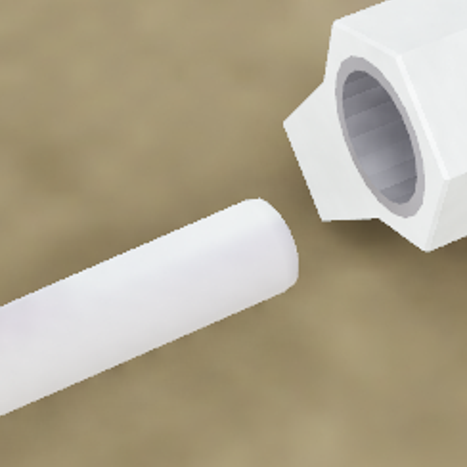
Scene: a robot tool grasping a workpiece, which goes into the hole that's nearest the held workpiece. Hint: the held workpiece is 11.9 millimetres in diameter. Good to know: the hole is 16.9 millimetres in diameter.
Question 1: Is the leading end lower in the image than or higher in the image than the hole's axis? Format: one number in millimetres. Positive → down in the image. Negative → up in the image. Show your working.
Leading end at (281, 238), hole at (378, 137)
Gap along the axis ≈ 14.7 mm
Pushed straight in, it lands at (388, 194)
Its miss has a component of 56.5 px down in the image
Scale that way ≈ 8.31 px/mm
Offset = 56.5 / 8.31 = 6.8 mm
=> 6.8

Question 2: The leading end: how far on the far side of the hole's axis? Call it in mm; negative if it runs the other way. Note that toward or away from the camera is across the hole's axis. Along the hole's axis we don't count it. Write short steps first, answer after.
Leading end at (281, 238), hole at (378, 137)
Gap along the axis ≈ 14.7 mm
Pushed straight in, it lands at (388, 194)
Its miss has a component of 11.9 px farther from the camera
Scale that way ≈ 3.29 px/mm
Offset = 11.9 / 3.29 = 3.6 mm
=> 3.6
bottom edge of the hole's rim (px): (405, 204)
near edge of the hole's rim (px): (405, 125)
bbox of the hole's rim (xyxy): [342, 69, 416, 204]
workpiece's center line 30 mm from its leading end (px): (53, 338)
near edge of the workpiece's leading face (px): (295, 233)
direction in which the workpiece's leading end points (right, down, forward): [0.90, -0.39, 0.18]
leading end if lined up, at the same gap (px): (268, 181)
